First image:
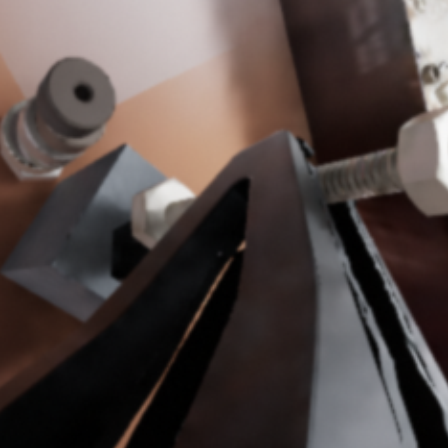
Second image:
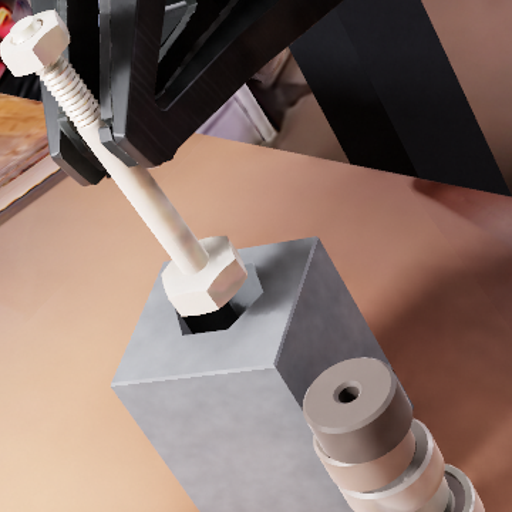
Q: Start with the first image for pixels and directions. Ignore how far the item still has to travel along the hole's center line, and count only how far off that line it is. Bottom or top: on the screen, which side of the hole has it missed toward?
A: top
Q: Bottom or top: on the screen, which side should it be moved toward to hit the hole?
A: bottom
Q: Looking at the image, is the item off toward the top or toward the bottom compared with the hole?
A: It's off toward the top of the image.
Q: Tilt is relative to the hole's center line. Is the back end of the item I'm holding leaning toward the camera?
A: No.
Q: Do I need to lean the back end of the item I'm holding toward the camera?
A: Yes.
